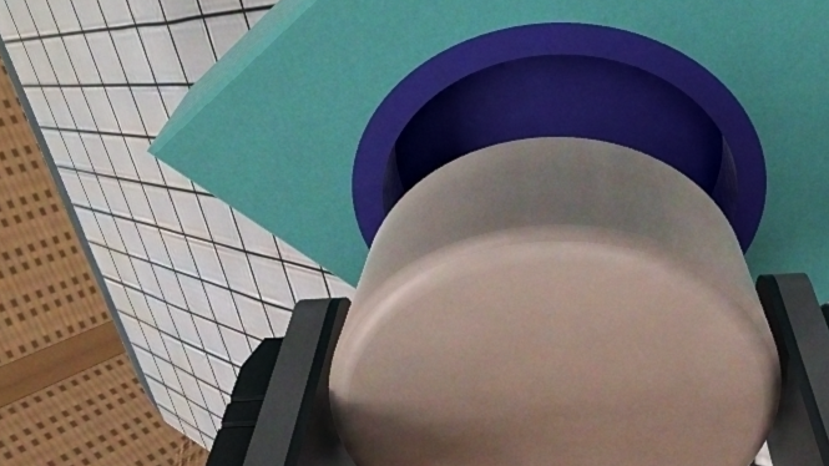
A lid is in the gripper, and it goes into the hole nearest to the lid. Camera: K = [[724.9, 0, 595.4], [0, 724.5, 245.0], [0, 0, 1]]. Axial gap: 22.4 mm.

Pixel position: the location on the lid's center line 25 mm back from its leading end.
[559, 418]

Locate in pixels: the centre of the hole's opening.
[562, 214]

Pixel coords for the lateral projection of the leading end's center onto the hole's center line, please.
[565, 299]

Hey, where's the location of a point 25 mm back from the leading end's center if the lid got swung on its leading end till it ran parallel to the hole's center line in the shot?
[560, 431]

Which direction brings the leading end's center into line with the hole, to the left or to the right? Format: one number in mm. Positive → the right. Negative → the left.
1.3

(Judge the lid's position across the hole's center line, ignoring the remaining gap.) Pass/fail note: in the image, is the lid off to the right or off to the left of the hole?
Off to the left

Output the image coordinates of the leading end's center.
[557, 304]

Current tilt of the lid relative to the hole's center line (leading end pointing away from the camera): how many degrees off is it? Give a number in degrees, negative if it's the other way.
7

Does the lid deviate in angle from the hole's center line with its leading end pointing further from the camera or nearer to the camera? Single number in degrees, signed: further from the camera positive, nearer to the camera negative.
7

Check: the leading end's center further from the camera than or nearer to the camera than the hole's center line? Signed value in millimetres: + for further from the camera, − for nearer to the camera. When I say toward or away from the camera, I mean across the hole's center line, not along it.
1.1

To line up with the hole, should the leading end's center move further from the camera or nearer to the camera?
nearer

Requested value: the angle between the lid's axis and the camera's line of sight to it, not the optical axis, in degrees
40 degrees

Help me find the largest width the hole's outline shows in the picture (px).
355 px

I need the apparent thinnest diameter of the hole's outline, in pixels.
274 px

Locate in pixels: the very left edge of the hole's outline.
[385, 218]

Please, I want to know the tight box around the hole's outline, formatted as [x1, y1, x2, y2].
[382, 55, 737, 329]
